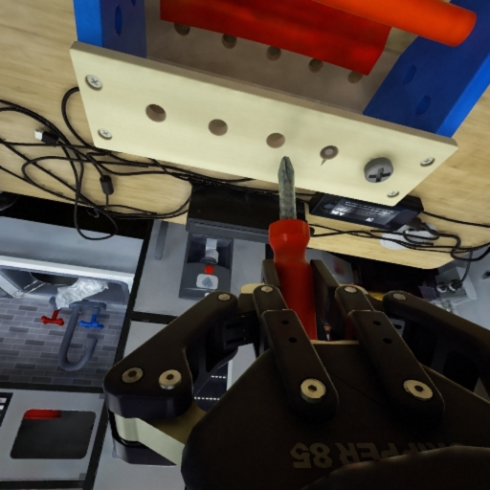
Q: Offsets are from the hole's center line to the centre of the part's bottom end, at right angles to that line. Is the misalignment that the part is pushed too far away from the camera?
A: Yes
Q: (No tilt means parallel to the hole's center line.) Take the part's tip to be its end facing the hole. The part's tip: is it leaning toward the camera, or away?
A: toward
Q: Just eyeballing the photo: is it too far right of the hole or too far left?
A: It's too far right.
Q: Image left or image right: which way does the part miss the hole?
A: Image right
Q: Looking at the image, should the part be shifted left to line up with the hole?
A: Yes
